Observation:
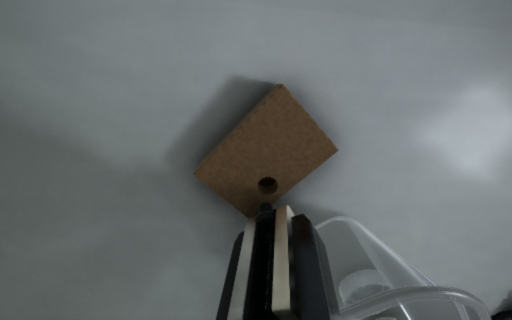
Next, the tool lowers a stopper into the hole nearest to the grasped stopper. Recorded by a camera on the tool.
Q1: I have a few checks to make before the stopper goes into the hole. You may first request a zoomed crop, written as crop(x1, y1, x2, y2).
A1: crop(230, 140, 330, 240)
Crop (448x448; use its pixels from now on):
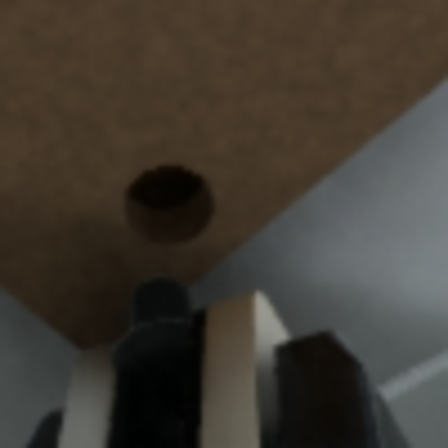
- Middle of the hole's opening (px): (168, 206)
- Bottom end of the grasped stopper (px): (159, 295)
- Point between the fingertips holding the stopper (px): (212, 380)
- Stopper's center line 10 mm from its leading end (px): (169, 378)
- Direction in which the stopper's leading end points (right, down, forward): [-0.04, -0.52, 0.85]
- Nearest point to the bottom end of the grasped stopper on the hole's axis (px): (171, 220)
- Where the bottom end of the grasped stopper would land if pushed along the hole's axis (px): (157, 279)
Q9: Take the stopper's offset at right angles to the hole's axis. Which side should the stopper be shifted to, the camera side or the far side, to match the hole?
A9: The camera side, 8 mm.
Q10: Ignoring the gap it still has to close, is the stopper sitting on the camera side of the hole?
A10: No
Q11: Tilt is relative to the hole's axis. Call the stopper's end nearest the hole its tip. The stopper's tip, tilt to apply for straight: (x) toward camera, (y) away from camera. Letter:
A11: y
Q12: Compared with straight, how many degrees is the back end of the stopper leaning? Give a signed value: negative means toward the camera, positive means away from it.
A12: +9°
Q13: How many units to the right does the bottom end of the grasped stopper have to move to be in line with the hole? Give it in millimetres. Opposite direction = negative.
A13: 2
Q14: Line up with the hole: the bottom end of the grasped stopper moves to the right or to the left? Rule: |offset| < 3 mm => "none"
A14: none
